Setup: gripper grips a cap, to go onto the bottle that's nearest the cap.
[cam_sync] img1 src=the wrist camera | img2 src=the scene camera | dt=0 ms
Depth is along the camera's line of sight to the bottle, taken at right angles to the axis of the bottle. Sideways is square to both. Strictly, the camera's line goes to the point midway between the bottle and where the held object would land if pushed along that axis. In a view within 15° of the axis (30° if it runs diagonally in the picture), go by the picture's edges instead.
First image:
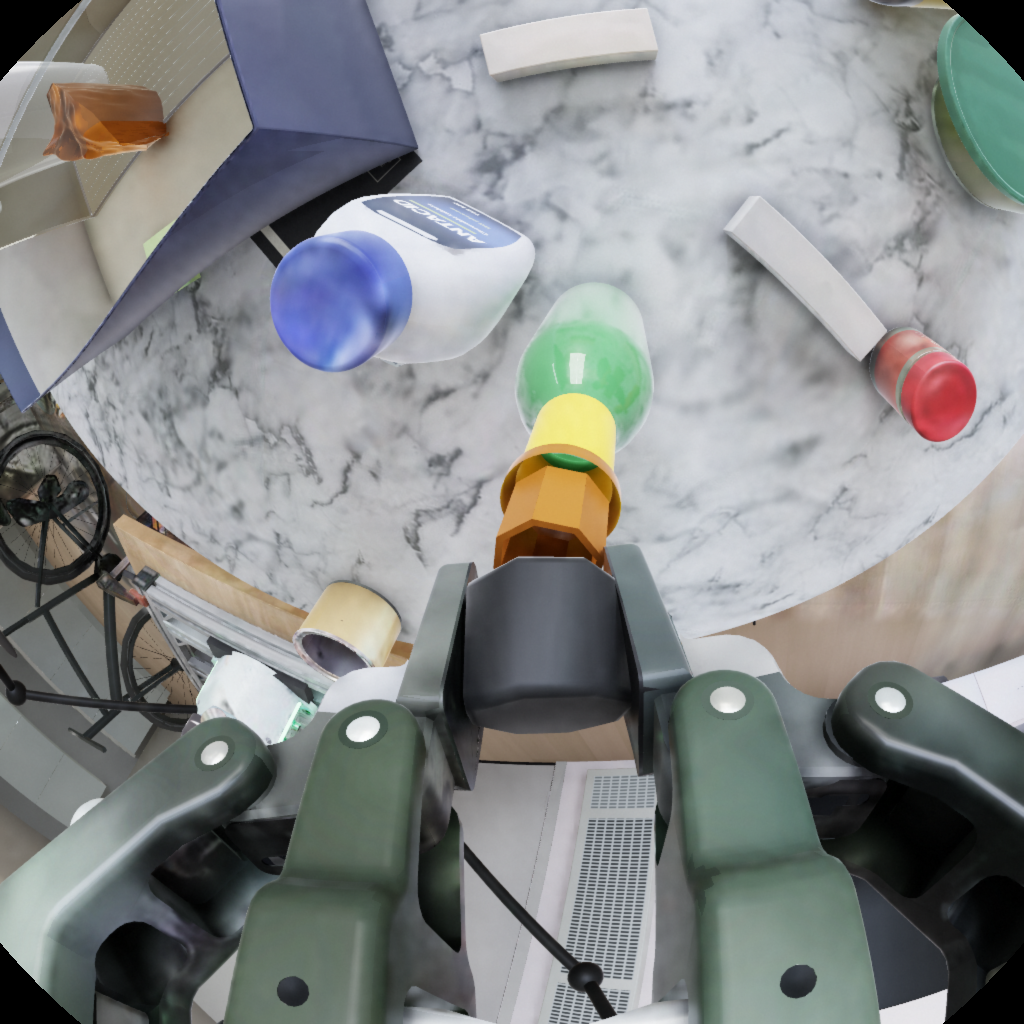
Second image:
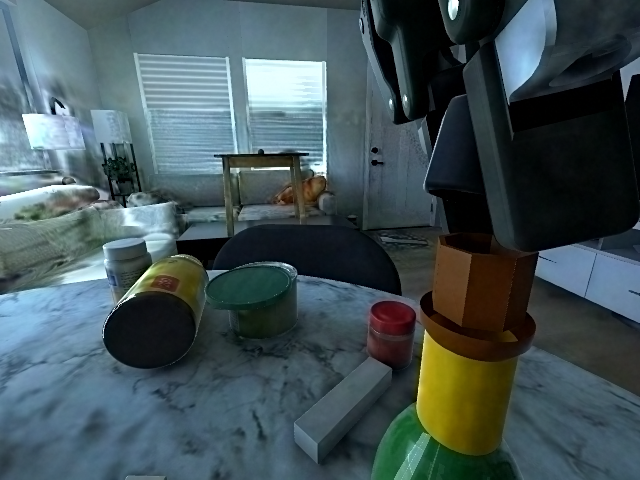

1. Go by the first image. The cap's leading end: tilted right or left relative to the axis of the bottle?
Left
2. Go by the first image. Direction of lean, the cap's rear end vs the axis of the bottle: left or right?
Right
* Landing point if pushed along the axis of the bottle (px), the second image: (469, 241)
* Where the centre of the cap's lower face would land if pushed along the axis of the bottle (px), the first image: (552, 553)
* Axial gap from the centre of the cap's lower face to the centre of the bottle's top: 10.3 mm
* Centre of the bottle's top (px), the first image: (546, 564)
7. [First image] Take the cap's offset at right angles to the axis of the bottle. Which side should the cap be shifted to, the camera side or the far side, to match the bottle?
The far side, 3.1 mm.
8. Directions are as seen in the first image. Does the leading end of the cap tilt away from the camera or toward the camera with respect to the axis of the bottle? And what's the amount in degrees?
11 deg toward
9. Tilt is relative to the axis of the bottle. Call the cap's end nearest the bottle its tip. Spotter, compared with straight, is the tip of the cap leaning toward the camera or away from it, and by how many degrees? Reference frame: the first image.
Toward the camera, 11°
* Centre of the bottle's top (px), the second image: (484, 243)
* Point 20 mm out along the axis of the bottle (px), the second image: (497, 159)
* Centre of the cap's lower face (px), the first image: (543, 594)
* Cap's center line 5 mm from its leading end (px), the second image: (482, 181)
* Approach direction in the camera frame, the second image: [0.01, 0.96, 0.28]
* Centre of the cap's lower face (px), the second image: (475, 201)
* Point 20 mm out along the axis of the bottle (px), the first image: (527, 649)
